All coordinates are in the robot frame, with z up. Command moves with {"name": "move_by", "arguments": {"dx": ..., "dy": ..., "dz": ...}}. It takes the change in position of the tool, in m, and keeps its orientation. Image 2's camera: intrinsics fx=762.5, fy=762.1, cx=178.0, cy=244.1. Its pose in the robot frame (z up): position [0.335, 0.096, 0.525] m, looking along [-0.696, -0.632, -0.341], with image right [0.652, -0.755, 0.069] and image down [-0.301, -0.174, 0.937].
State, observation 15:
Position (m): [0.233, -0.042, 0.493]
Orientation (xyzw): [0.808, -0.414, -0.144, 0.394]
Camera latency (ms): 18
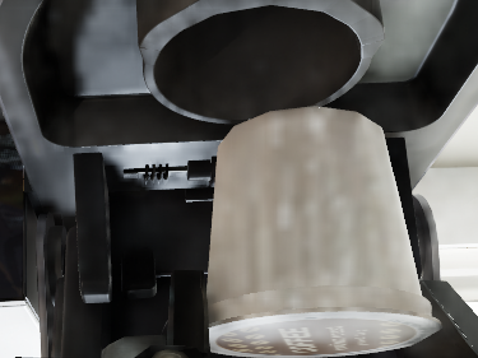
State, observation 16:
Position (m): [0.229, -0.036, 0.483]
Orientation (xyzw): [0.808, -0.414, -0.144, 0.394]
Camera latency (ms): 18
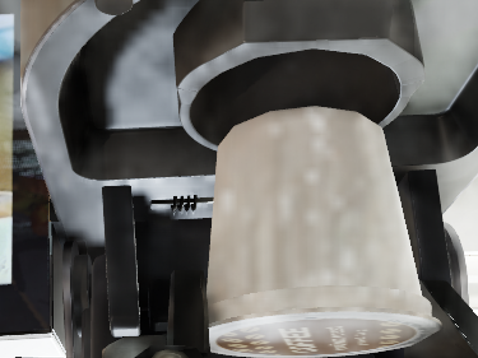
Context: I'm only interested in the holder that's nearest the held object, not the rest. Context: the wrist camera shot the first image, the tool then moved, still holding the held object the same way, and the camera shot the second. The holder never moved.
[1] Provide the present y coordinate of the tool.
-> -0.036

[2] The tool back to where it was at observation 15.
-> {"name": "move_by", "arguments": {"dx": 0.004, "dy": -0.006, "dz": 0.010}}

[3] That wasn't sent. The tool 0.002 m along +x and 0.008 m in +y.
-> {"name": "move_by", "arguments": {"dx": 0.002, "dy": 0.008, "dz": 0.000}}
